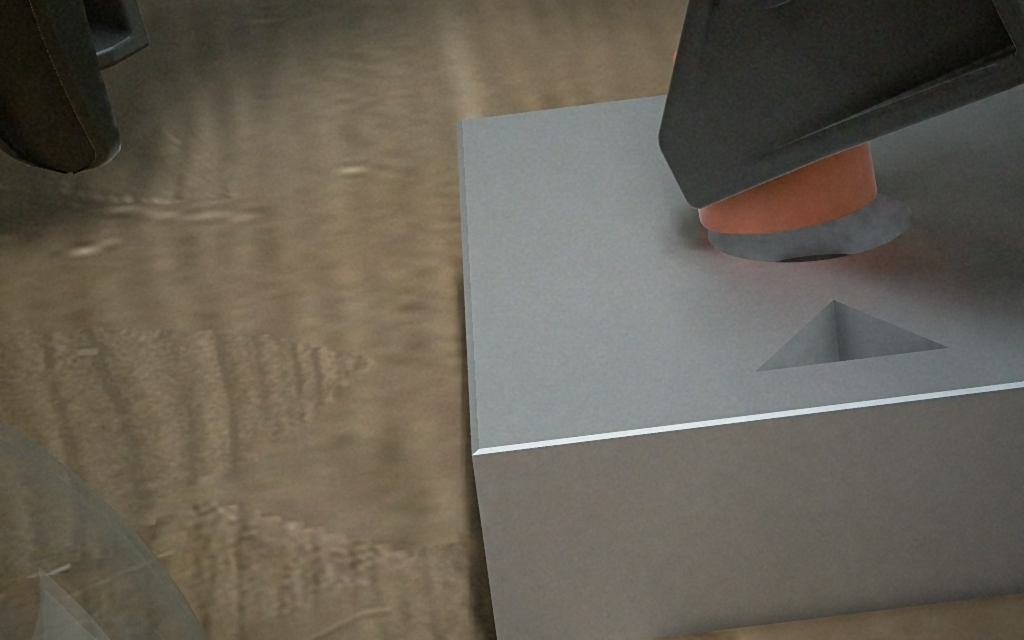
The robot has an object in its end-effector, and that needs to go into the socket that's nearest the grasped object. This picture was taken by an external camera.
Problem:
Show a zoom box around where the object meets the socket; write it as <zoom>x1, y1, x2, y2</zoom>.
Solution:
<zoom>594, 0, 1024, 430</zoom>
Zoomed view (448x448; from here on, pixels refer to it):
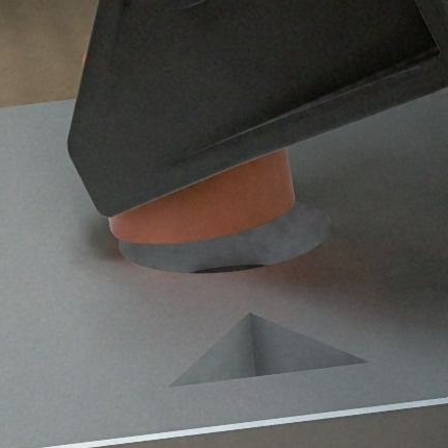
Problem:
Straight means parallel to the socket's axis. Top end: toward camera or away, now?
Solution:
away
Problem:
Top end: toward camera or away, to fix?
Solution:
toward
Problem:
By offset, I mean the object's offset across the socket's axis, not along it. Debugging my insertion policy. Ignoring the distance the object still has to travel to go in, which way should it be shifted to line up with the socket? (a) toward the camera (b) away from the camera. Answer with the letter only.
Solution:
a
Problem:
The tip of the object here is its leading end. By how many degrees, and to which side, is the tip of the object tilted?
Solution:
4° to the right
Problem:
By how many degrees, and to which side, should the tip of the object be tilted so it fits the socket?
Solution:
4° to the left
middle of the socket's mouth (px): (224, 234)
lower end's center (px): (202, 215)
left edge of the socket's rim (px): (118, 245)
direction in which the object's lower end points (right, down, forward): [0.18, 0.94, 0.28]
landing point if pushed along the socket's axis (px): (204, 233)
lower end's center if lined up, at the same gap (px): (223, 216)
